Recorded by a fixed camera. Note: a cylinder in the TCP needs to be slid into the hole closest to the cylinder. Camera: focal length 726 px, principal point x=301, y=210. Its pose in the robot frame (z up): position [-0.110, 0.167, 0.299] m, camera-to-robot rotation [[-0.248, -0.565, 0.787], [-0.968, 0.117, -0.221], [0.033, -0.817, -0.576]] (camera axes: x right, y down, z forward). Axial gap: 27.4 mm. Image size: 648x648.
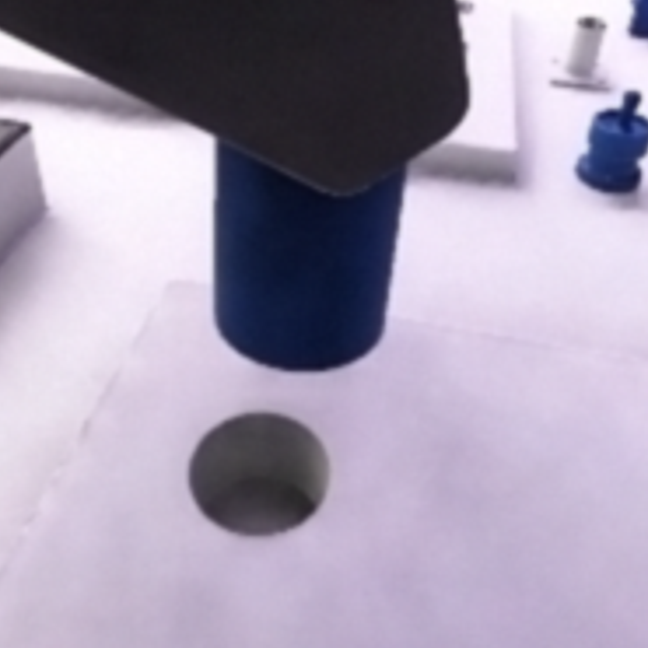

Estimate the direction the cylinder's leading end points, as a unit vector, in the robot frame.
[-0.09, 0.05, -0.99]
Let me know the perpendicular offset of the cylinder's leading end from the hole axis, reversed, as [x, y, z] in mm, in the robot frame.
[3.5, 3.1, 0.0]
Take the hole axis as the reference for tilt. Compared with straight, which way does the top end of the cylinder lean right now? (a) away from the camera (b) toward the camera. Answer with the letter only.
a
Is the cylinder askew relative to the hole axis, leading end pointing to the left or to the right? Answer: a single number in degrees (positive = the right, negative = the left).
-2
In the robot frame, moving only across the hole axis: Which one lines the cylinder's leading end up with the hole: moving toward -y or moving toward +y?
+y
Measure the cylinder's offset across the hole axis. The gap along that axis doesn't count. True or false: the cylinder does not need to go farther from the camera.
False
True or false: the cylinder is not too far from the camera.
True
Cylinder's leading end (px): x=299, y=317
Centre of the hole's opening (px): x=260, y=469
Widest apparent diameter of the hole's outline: 141 px
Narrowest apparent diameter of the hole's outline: 122 px
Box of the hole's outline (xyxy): [189, 412, 329, 535]
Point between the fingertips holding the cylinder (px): x=345, y=98
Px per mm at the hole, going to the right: 8.4
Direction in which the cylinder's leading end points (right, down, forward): [-0.06, 0.87, 0.49]
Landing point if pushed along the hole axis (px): x=292, y=489
